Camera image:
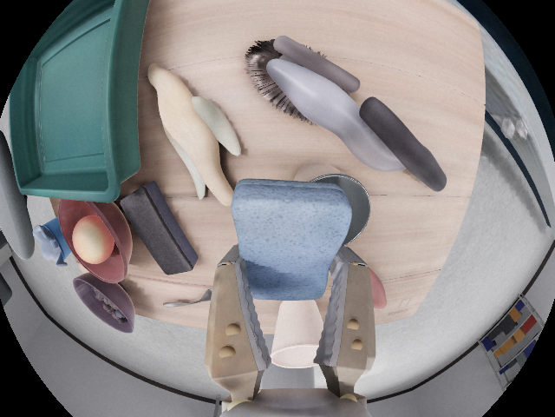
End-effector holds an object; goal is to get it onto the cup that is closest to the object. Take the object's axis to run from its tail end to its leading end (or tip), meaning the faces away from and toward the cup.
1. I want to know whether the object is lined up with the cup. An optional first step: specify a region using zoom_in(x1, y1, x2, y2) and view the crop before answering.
zoom_in(170, 80, 460, 370)
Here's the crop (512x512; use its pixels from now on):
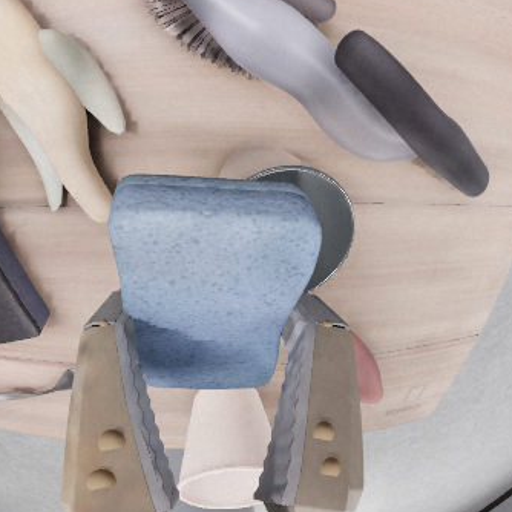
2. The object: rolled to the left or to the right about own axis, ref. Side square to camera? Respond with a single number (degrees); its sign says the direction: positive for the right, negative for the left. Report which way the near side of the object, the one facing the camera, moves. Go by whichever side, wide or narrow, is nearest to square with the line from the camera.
3
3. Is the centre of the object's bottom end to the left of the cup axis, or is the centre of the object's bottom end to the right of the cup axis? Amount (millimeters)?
left, 36.9 mm
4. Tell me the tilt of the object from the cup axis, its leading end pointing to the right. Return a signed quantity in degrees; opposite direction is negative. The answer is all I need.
4
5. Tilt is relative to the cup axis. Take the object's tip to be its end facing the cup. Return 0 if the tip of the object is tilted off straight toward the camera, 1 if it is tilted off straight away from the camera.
0
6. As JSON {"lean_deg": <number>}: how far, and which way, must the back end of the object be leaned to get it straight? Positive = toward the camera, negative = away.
{"lean_deg": 14}
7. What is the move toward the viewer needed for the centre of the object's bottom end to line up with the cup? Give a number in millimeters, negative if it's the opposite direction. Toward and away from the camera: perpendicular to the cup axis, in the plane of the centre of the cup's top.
4.6
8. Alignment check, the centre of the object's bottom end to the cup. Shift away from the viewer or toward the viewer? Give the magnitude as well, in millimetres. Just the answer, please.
toward, 4.6 mm
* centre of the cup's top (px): (286, 239)
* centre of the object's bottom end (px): (209, 291)
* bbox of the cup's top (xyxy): [209, 165, 356, 300]
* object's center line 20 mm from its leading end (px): (210, 332)
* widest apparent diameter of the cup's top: 150 px
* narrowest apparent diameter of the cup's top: 129 px
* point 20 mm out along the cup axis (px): (298, 263)
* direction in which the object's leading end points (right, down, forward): [0.01, -0.65, 0.76]
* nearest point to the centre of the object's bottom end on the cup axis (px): (295, 258)
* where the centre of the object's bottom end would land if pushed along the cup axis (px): (207, 269)
